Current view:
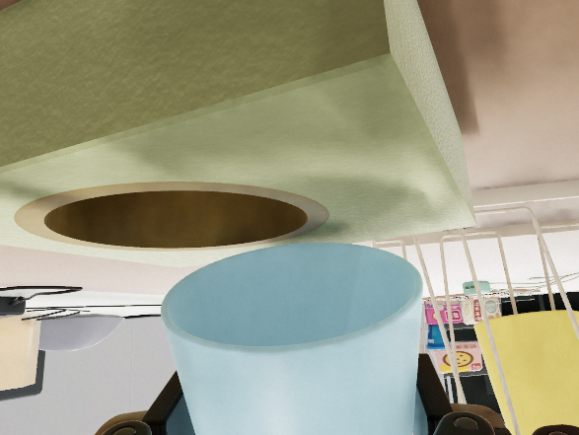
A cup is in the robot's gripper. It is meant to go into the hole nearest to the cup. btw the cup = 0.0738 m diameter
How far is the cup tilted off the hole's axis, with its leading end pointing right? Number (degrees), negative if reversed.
-6
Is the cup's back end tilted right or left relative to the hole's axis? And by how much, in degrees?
6 degrees right
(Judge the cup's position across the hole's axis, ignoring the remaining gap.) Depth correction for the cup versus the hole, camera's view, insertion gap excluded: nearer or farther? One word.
farther
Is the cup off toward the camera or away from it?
toward
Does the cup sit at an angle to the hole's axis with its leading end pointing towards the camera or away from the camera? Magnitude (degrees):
27 degrees towards
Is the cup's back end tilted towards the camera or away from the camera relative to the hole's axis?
Away
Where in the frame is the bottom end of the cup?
(292, 281)
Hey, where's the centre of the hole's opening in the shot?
(185, 226)
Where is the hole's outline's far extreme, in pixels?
(196, 247)
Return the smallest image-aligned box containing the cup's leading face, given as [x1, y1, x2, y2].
[160, 241, 423, 349]
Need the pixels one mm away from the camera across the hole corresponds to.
0.8
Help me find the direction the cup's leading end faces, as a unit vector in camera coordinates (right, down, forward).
[-0.09, -0.97, -0.21]
